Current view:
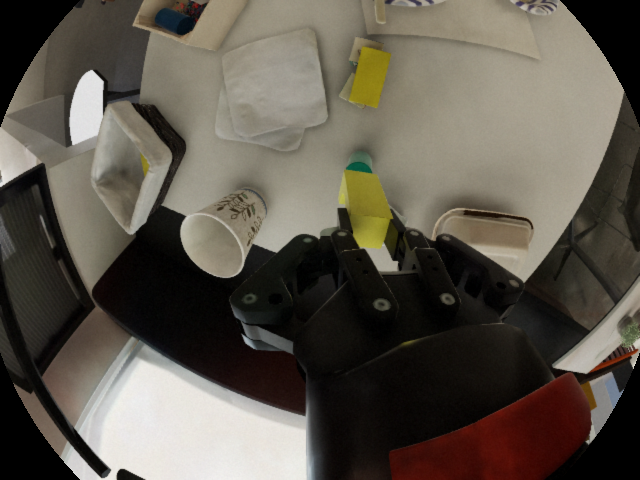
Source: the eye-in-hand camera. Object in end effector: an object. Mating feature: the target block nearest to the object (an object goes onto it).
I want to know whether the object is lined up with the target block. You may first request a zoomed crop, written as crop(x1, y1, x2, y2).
crop(310, 110, 410, 210)
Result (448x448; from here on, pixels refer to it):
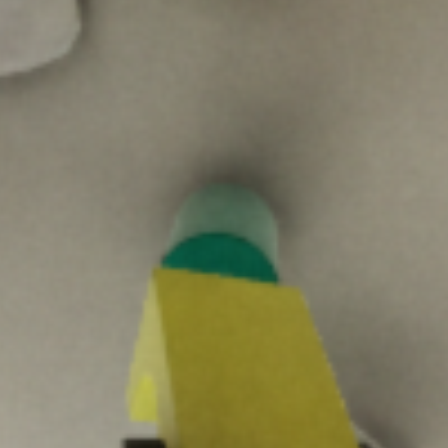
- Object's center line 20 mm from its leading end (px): (224, 397)
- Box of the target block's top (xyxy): [154, 233, 280, 353]
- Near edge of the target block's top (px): (224, 233)
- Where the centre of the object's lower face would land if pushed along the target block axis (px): (217, 295)
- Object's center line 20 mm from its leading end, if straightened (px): (206, 376)

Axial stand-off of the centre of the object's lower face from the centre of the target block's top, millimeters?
Can't tell exactly from this far: probably 23 to 47 mm. A closer look would help.

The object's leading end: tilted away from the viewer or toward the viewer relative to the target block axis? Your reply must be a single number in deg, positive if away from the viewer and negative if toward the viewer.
-11

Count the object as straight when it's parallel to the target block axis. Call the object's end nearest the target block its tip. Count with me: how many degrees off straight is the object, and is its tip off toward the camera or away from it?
11 degrees, toward the camera.
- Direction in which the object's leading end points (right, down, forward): [0.01, -0.70, 0.71]
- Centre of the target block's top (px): (216, 294)

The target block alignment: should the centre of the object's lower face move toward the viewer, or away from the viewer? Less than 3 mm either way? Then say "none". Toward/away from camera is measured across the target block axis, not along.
none
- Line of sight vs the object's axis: 32 deg
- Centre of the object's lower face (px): (211, 340)

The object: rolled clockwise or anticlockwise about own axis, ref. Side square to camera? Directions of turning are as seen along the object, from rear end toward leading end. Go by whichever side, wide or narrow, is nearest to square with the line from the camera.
Clockwise
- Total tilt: 15 deg
